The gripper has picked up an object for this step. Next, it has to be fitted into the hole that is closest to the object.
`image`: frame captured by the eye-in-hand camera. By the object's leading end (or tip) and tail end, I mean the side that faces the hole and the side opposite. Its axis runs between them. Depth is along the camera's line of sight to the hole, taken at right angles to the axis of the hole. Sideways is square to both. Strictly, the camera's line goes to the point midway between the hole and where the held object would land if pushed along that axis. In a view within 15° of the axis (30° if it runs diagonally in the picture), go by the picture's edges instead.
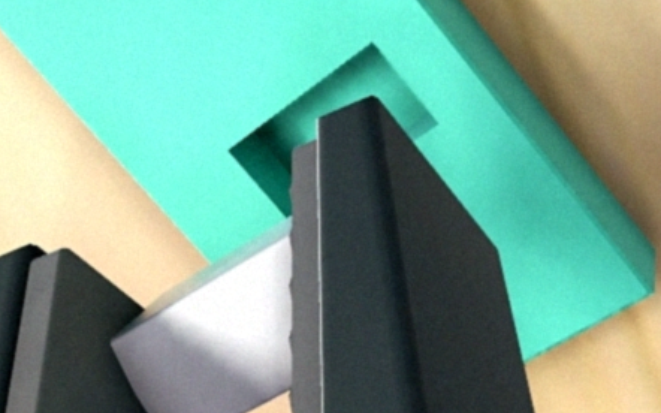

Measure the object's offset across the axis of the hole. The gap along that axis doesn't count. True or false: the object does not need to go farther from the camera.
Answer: False
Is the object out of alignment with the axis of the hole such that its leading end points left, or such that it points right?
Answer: Right
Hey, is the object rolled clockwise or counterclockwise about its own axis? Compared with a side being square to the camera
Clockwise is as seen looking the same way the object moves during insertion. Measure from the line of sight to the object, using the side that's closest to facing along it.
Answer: Clockwise
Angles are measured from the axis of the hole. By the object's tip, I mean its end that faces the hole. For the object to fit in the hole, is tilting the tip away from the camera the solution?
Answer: No
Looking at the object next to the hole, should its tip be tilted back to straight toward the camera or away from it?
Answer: Its tip should be tilted back toward the camera.
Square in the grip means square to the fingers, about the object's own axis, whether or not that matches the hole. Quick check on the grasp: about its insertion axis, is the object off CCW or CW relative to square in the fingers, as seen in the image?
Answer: CCW
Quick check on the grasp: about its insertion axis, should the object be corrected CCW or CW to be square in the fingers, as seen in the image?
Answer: CW
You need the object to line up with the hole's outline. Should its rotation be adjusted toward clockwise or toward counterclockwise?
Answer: It should be adjusted toward counterclockwise.
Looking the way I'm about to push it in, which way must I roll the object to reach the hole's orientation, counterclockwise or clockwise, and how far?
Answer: Counterclockwise, 4°.
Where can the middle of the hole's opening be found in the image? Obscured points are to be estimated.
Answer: [330, 137]
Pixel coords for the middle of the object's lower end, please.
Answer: [286, 289]
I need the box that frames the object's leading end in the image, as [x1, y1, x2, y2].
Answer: [163, 179, 419, 389]
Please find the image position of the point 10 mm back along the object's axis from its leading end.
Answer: [244, 334]
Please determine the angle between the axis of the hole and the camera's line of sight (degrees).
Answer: 27 degrees
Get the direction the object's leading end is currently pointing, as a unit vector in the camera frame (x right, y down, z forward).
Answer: [0.29, -0.30, 0.91]
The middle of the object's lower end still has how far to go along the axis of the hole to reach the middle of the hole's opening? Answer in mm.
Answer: 31.2 mm
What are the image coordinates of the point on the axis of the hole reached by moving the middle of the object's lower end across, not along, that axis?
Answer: [241, 287]
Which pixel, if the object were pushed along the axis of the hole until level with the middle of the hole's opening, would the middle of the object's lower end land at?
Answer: [366, 137]
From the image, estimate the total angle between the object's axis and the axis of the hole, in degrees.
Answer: 11 degrees
